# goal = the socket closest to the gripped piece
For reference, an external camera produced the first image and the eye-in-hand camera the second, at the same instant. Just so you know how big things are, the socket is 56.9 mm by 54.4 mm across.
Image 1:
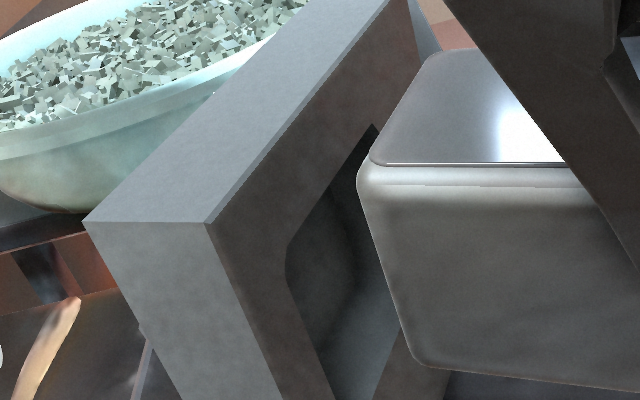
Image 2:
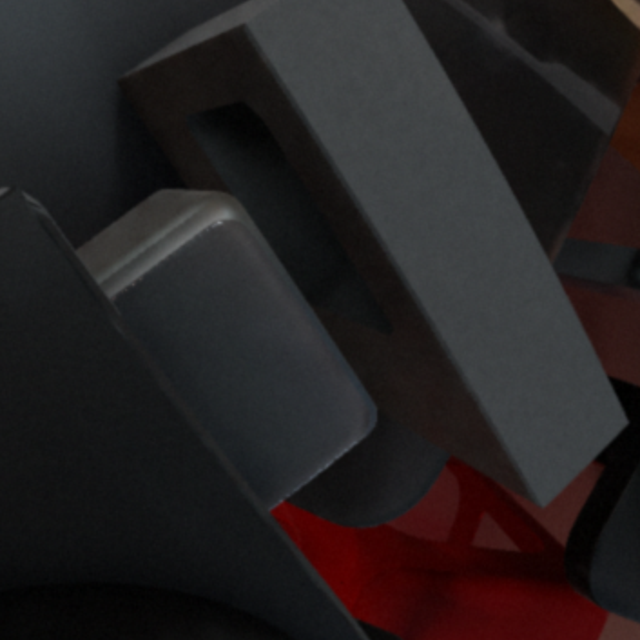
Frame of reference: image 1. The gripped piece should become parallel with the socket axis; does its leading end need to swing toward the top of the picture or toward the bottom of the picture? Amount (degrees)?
0 deg

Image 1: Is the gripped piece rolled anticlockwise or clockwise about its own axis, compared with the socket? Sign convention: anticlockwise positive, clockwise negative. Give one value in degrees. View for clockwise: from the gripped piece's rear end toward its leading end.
1

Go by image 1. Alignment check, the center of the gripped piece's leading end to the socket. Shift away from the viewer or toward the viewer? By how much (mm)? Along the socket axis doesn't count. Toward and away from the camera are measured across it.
away, 3.8 mm

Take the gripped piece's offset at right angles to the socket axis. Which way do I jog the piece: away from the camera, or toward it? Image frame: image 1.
away
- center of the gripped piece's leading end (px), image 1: [416, 203]
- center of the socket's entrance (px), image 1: [364, 271]
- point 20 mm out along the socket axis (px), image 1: [448, 275]
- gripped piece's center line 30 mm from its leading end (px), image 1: [560, 201]
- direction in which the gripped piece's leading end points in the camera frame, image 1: [-0.89, 0.01, 0.46]
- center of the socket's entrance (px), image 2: [282, 218]
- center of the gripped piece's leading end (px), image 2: [271, 293]
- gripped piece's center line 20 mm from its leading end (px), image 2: [191, 356]
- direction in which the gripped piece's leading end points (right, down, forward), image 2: [0.78, -0.59, 0.21]
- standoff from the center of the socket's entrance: 13.9 mm
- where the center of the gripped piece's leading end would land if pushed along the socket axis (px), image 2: [325, 251]
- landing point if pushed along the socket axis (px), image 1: [358, 203]

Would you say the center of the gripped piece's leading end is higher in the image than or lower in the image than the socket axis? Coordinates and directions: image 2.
lower
